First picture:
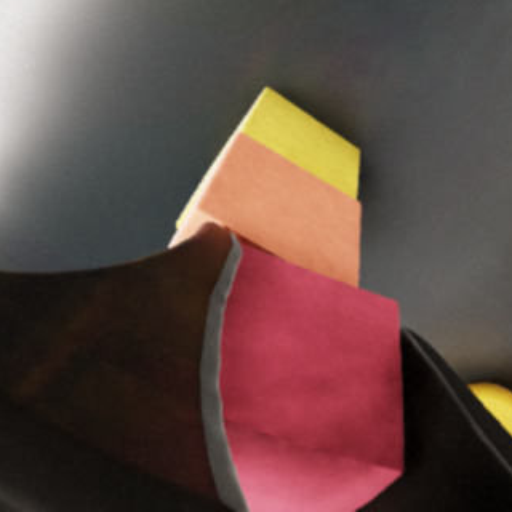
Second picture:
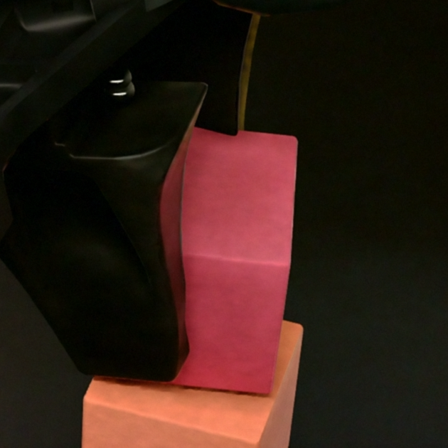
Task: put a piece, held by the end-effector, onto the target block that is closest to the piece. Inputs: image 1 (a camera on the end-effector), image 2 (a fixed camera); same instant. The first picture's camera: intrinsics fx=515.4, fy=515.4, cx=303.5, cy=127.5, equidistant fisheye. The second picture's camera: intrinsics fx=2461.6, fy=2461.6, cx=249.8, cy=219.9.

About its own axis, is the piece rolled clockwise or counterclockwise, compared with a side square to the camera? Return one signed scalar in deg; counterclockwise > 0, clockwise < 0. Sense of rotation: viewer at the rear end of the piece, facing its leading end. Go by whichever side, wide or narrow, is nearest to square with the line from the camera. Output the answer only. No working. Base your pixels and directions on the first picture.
-10
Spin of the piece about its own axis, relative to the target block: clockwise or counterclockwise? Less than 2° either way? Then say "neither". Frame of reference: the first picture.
Counterclockwise
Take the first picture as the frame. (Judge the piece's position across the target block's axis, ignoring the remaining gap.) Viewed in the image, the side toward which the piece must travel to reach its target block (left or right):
Left
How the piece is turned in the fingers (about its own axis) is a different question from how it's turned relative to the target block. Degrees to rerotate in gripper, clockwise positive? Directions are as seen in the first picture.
+11°
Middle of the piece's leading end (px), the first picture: (275, 329)
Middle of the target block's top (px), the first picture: (235, 311)
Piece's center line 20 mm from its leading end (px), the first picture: (255, 410)
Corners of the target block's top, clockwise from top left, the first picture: (194, 205), (361, 299), (268, 389), (129, 316)
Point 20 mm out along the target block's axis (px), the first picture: (210, 389)
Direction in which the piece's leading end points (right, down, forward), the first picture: [0.12, -0.38, 0.92]
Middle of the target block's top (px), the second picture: (195, 360)
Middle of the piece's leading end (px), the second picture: (191, 321)
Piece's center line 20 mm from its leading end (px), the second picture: (196, 246)
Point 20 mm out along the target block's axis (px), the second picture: (202, 285)
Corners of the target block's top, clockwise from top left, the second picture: (135, 281), (305, 322), (259, 444), (81, 399)
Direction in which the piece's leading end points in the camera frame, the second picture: [-0.06, 0.74, 0.67]
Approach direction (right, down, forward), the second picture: [-0.07, 0.74, 0.66]
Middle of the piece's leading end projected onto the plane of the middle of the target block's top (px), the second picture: (190, 330)
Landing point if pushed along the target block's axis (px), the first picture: (277, 320)
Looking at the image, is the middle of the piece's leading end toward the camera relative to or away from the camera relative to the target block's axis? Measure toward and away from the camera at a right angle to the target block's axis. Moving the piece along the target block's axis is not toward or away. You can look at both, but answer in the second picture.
Away
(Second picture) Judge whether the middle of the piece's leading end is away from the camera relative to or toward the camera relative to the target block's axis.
Away
